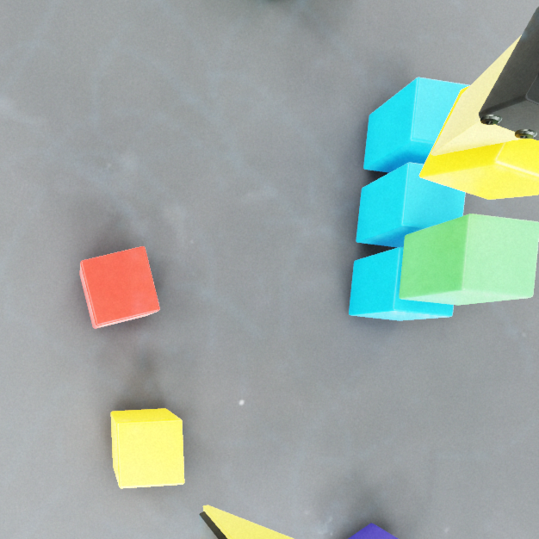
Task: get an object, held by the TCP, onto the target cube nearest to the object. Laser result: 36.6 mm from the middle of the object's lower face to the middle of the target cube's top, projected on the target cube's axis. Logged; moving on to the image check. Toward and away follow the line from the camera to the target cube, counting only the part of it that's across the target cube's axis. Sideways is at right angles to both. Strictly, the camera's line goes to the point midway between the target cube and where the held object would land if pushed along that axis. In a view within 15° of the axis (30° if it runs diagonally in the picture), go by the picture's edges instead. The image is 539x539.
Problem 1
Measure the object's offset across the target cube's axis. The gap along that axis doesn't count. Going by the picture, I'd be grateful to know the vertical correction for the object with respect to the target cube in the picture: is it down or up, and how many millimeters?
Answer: Down, 12.5 mm
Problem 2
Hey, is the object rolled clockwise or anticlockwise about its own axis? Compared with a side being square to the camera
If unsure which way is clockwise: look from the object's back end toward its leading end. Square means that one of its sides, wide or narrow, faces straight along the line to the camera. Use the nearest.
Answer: clockwise
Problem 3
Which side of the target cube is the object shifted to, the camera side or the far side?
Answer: The camera side, 18.3 mm.
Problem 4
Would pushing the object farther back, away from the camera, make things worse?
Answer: No
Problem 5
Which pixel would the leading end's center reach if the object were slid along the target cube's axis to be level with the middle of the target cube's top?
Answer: (391, 187)
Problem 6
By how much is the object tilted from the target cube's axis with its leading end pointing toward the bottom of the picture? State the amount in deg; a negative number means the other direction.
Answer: -13
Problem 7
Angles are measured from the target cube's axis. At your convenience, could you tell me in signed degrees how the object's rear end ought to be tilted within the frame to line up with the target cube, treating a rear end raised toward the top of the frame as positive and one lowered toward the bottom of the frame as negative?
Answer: +13°
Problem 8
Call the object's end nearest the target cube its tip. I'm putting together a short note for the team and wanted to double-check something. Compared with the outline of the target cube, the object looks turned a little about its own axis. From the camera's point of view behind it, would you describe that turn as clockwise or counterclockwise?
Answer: Clockwise
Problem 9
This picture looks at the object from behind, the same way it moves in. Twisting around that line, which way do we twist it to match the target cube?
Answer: Counterclockwise.
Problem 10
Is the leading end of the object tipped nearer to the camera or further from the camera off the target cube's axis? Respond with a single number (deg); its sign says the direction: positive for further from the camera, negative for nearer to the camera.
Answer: 11
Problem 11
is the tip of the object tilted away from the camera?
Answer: yes
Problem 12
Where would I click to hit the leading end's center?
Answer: (474, 146)
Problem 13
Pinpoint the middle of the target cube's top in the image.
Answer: (435, 197)
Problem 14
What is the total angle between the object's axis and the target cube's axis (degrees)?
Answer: 17°
